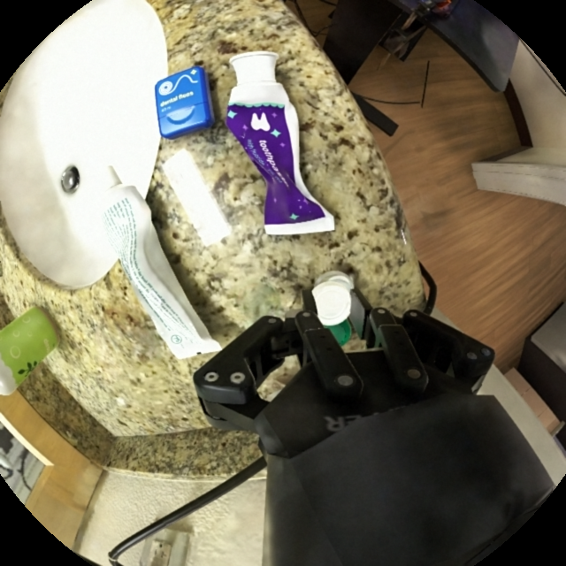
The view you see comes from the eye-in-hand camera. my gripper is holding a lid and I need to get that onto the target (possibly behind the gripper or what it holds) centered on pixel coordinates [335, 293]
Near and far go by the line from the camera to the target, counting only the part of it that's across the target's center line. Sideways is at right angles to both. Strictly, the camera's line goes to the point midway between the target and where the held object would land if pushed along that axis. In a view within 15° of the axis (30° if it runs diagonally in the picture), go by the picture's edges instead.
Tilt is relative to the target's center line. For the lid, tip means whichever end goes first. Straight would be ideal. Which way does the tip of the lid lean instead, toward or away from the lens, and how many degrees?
Away from the lens, 5°
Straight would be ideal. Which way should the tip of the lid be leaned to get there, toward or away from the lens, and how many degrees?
Toward the lens, 5°
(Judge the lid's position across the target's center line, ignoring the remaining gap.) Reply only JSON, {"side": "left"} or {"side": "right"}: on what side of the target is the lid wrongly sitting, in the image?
{"side": "left"}
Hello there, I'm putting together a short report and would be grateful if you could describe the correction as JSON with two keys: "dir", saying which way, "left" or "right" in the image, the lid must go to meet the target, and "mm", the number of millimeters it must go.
{"dir": "right", "mm": 6.8}
